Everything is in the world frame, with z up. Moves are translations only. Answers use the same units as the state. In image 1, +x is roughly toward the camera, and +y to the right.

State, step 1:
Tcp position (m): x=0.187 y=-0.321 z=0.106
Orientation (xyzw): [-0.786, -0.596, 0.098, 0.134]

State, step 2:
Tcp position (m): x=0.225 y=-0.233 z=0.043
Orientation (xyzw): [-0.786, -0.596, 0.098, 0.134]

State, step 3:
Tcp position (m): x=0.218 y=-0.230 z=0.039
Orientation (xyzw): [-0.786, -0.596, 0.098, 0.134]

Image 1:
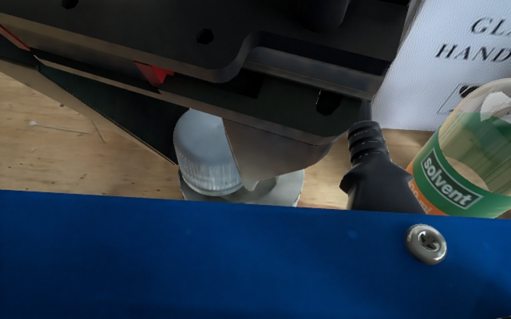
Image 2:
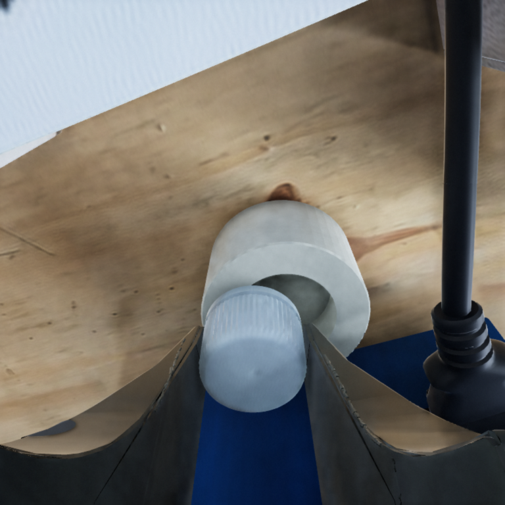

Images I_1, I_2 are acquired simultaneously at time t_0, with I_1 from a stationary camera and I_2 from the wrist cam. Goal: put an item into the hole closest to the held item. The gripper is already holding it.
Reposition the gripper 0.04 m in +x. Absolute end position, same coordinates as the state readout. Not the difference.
x=0.258 y=-0.230 z=0.039
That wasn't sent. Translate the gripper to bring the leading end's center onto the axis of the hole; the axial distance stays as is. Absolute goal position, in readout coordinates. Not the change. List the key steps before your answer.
Now at x=0.218 y=-0.230 z=0.039
Move by x=0.000 y=0.011 z=0.000
x: 0.218 + 0.000 = 0.218
y: -0.230 + 0.011 = -0.219
z: 0.039 + 0.000 = 0.039
=> x=0.218 y=-0.219 z=0.039
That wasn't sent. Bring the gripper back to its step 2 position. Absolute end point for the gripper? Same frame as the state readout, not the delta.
x=0.225 y=-0.233 z=0.043
